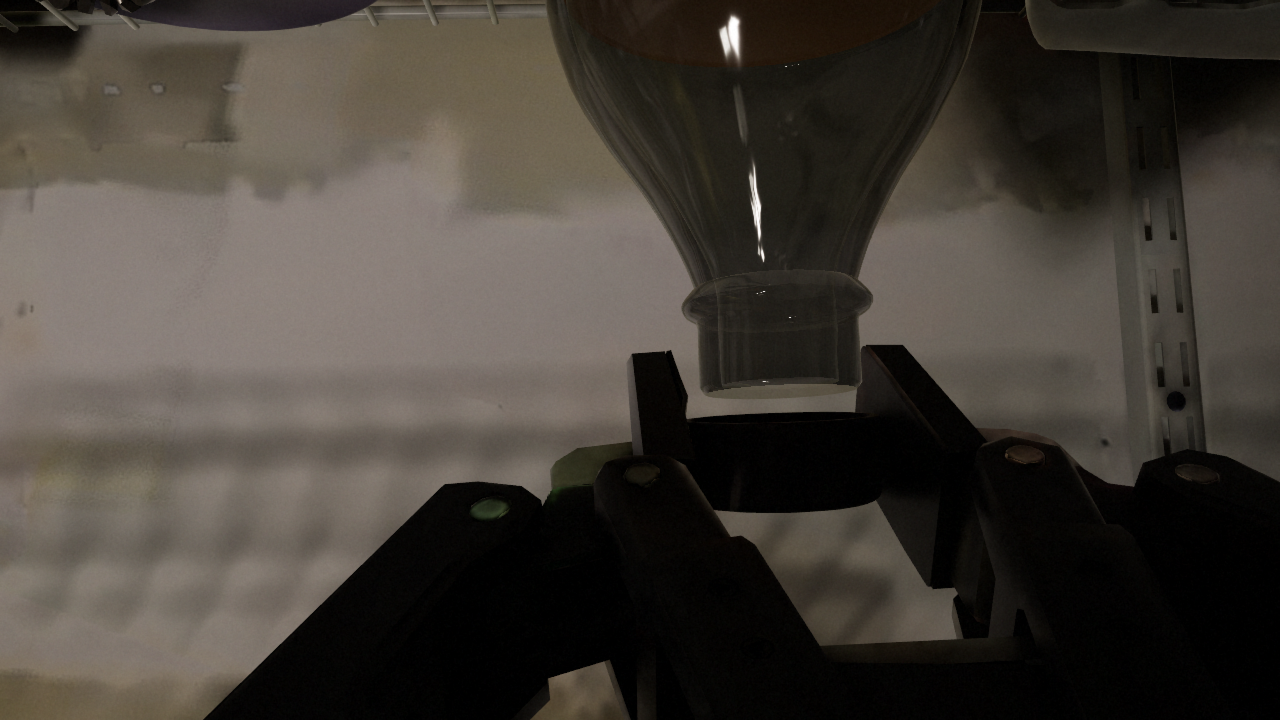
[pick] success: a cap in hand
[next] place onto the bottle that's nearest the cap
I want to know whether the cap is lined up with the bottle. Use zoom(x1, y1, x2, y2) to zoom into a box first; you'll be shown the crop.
zoom(580, 270, 930, 620)
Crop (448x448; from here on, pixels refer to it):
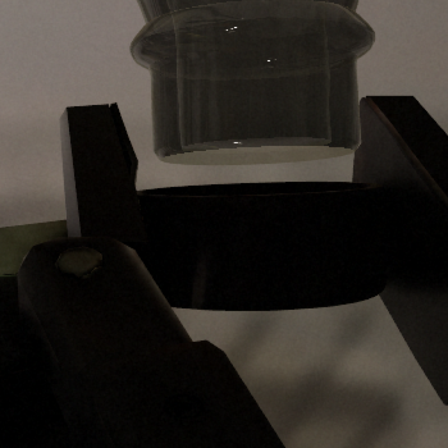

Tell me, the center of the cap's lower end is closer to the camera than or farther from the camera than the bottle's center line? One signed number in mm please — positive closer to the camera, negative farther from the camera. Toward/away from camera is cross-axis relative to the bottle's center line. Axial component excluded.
-0.7

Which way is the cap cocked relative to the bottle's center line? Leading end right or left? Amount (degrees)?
0 deg

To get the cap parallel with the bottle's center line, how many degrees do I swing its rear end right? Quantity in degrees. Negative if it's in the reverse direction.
0

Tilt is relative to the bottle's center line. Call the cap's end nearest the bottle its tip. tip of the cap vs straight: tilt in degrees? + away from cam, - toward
-7°

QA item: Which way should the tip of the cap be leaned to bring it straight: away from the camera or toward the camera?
The tip should be leaned 7° away from the camera.

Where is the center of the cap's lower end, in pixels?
(255, 188)

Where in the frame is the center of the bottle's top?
(255, 157)

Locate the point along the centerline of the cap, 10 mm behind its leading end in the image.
(258, 271)

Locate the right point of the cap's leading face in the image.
(384, 184)

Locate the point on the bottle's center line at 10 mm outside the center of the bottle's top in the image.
(258, 241)

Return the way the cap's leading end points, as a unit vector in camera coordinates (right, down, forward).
[-0.04, -1.00, 0.01]

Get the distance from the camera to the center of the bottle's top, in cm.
16.1 cm

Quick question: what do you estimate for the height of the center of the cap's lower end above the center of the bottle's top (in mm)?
3.6

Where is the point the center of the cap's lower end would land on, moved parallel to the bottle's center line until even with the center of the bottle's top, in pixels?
(254, 158)

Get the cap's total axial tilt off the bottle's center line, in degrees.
7
